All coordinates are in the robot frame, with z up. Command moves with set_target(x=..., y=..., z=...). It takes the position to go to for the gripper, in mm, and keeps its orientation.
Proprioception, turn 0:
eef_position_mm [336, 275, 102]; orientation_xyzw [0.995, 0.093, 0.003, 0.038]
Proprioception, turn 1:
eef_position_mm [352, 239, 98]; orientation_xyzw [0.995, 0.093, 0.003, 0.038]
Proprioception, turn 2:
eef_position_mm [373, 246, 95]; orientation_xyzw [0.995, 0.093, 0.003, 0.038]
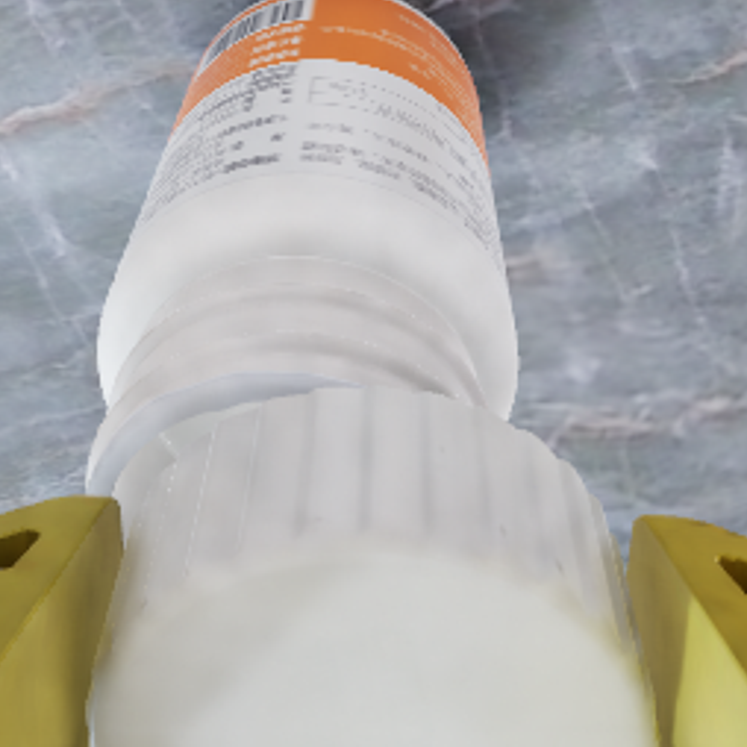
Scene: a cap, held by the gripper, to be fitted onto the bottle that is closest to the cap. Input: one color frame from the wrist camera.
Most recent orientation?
[0.995, 0.093, 0.003, 0.038]
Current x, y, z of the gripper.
[373, 246, 95]
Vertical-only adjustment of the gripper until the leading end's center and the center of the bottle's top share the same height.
set_target(x=373, y=246, z=93)
